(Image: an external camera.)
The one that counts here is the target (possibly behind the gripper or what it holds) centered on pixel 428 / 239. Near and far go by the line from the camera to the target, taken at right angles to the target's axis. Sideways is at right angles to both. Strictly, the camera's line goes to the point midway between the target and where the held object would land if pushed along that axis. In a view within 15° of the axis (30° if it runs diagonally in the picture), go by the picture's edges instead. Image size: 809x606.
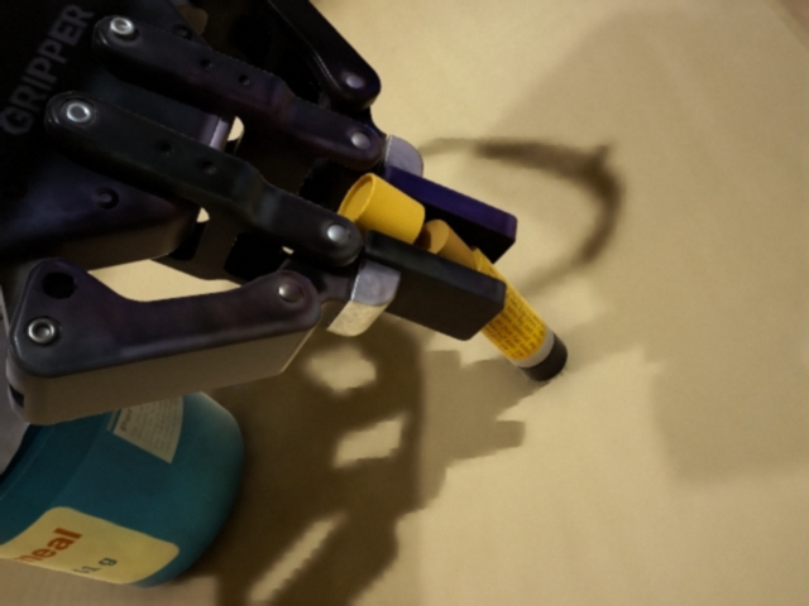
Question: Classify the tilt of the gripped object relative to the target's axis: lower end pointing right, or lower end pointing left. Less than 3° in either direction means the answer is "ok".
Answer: right

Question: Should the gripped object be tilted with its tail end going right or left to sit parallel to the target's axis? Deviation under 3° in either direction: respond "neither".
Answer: right

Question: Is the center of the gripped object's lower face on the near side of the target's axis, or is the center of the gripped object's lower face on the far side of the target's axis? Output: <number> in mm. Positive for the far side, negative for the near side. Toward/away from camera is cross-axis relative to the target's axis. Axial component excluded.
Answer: 2

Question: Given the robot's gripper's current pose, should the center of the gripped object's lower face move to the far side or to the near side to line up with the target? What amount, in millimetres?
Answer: near side, 2 mm

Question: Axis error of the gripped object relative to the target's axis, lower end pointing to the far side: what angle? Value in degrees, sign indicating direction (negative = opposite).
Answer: -14.0

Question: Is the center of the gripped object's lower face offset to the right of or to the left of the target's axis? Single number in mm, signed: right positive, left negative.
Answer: -3

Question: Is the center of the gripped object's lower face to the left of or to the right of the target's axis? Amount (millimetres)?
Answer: left, 3 mm
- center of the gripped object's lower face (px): [405, 232]
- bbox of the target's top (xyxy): [409, 219, 448, 259]
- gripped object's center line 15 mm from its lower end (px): [355, 201]
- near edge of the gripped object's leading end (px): [414, 243]
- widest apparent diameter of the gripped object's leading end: 63 px
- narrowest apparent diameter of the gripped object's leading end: 25 px
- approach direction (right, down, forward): [0.55, 0.50, 0.67]
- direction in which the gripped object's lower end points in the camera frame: [0.78, 0.44, 0.44]
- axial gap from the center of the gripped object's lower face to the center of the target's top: 5 mm
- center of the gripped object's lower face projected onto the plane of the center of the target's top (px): [416, 243]
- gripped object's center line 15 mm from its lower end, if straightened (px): [369, 196]
